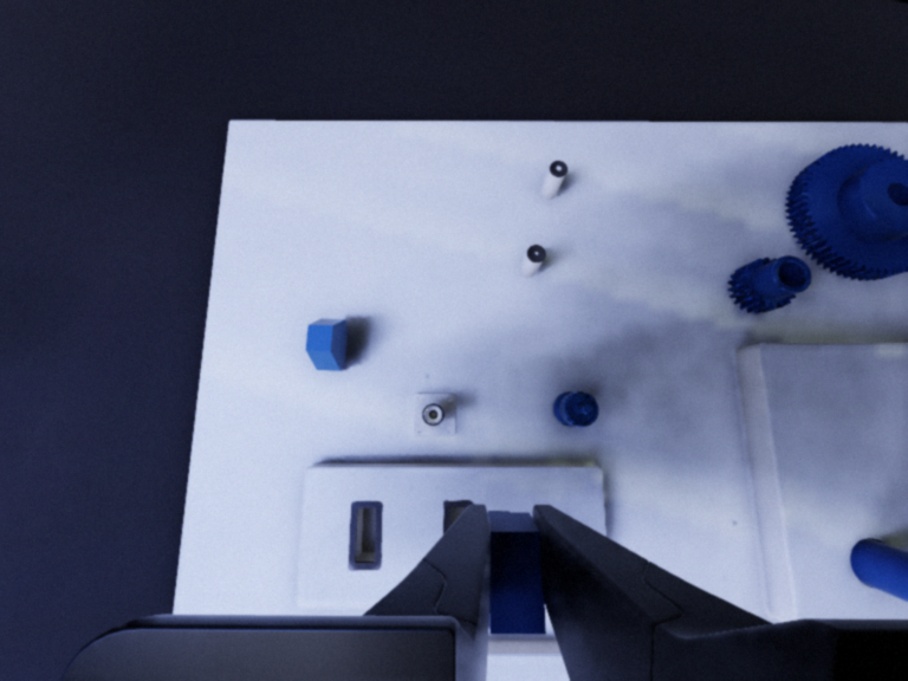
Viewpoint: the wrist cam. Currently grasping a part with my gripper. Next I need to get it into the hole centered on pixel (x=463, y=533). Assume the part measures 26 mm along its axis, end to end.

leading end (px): (502, 541)
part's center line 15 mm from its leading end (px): (509, 562)
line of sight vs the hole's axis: 16.4°
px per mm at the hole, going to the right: 2.6
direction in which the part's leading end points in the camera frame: [0.00, 0.16, 0.99]
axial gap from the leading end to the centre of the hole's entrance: 37 mm
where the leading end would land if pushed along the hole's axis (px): (490, 509)

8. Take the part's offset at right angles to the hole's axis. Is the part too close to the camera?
Yes.

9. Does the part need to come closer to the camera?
No.
